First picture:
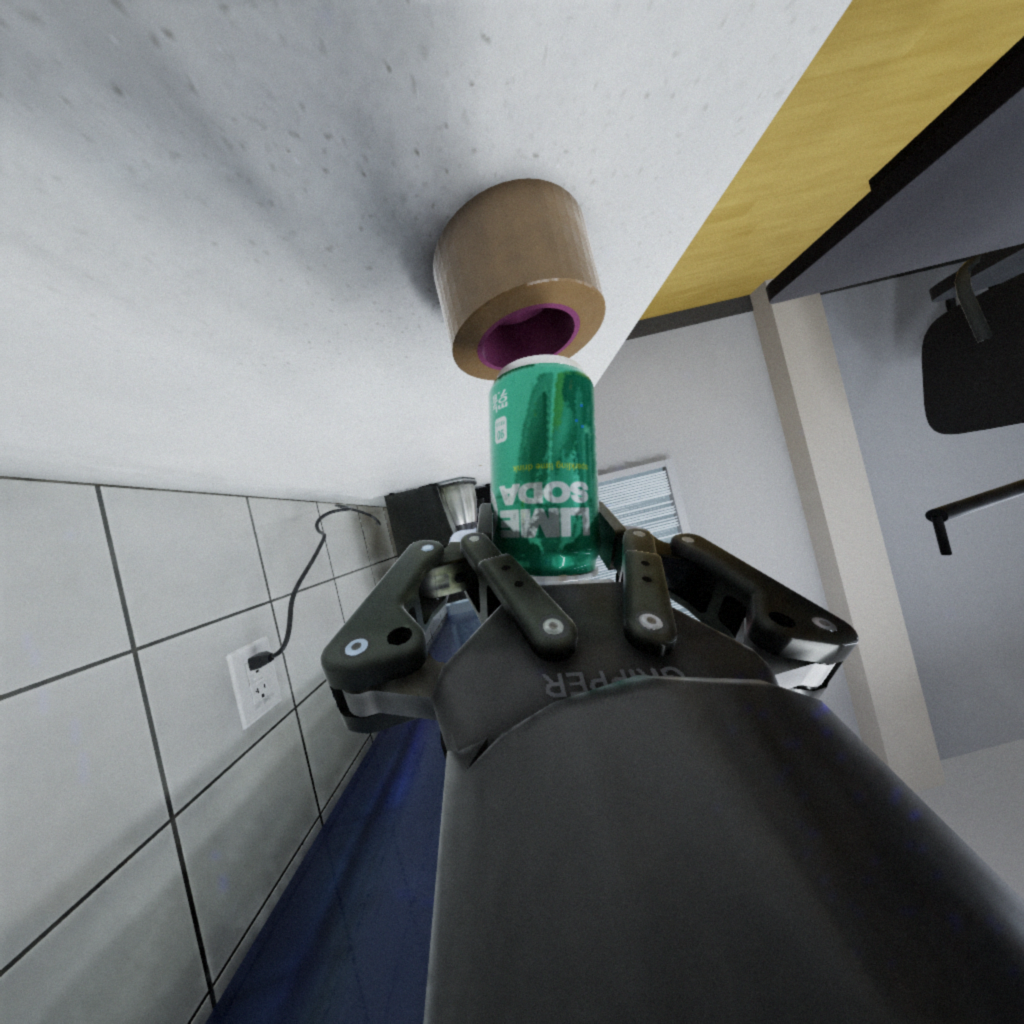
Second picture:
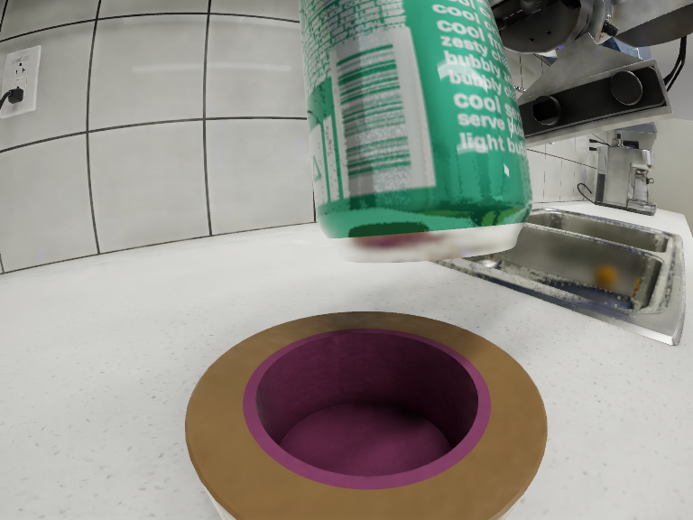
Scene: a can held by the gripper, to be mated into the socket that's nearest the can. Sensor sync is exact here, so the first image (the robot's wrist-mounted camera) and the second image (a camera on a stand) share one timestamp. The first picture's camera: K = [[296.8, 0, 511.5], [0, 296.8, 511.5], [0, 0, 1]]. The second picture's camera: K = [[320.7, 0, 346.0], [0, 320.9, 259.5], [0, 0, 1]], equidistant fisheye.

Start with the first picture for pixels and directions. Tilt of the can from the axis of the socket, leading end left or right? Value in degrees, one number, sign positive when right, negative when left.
+11
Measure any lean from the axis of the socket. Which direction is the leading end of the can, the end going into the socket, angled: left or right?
right
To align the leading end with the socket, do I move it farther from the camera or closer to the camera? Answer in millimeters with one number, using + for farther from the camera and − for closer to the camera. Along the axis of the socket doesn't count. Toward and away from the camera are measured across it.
+21.8
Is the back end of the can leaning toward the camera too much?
Yes
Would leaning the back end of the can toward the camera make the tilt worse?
Yes
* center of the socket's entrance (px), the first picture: (528, 342)
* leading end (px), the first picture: (539, 378)
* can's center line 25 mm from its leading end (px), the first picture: (541, 423)
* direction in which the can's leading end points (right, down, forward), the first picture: [-0.03, -1.00, 0.04]
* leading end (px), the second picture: (428, 250)
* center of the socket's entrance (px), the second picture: (367, 386)
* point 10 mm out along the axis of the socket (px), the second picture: (368, 355)
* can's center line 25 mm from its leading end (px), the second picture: (418, 158)
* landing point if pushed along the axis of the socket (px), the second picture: (419, 355)
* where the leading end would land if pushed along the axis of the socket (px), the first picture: (525, 320)
